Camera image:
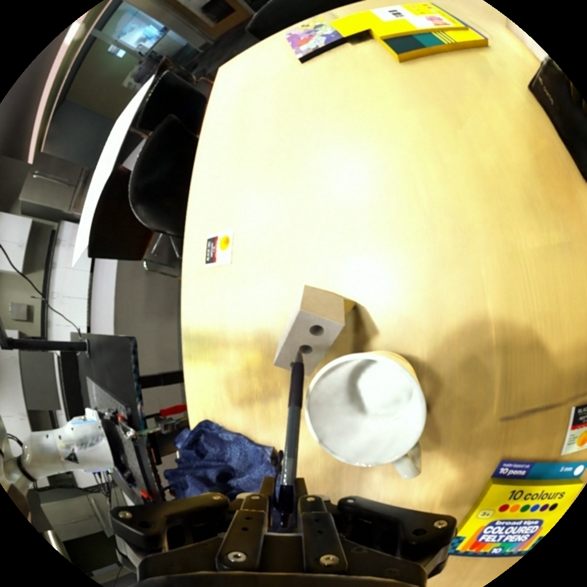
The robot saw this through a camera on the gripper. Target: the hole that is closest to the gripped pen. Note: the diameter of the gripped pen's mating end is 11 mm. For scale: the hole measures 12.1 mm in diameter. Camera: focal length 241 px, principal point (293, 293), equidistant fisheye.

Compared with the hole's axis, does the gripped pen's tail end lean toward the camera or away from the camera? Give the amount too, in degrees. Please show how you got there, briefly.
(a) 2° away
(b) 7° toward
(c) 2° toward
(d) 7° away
If it were straight, the gripped pen would be seen about 48° from end-on
It's seen about 55° from end-on
Its tail end leans 55 - 48 = 7° away from the camera, so its leading end points toward the camera
Final answer: d

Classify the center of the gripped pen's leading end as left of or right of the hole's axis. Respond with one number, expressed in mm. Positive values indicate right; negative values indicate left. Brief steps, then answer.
Leading end at (299, 351), hole at (305, 349)
Gap along the axis ≈ 3.3 mm
Pushed straight in, it lands at (299, 348)
Its miss has a component of 5.9 px left
Scale that way ≈ 1.14 px/mm
Offset = 5.9 / 1.14 = 5.2 mm
Final answer: -5.2

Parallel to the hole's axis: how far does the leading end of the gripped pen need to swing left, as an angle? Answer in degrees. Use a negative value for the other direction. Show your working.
Leading end at (299, 351)
50 mm back along its center line: (295, 404)
If it were straight, that would be at (291, 400)
The difference has a component of 4.2 px right
At about 1.35 px/mm, that's 4.2 / 1.35 = 3.1 mm
Its tail end leans asin(3.1 / 50) = 4° that way, so its leading end points left
Final answer: -4

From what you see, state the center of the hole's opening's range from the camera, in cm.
21.3 cm

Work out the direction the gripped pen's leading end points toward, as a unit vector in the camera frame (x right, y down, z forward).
[0.08, -0.65, 0.75]
